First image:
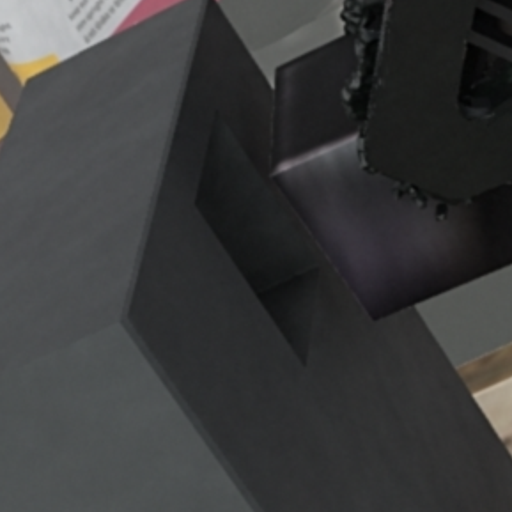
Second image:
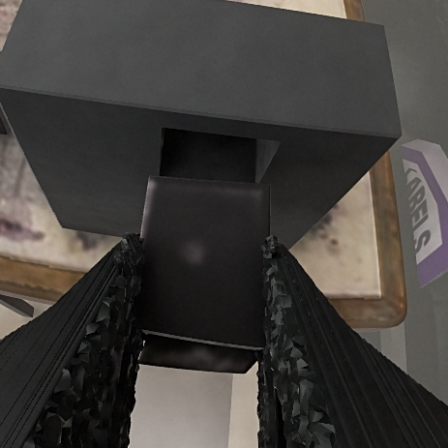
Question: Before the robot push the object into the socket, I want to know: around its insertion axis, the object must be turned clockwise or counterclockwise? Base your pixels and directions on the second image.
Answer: Clockwise
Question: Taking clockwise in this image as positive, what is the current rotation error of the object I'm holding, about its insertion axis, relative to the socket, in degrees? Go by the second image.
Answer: -7.7°
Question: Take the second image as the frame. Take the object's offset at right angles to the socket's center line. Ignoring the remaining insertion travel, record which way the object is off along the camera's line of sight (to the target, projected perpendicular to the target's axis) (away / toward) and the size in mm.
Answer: Toward, 2 mm
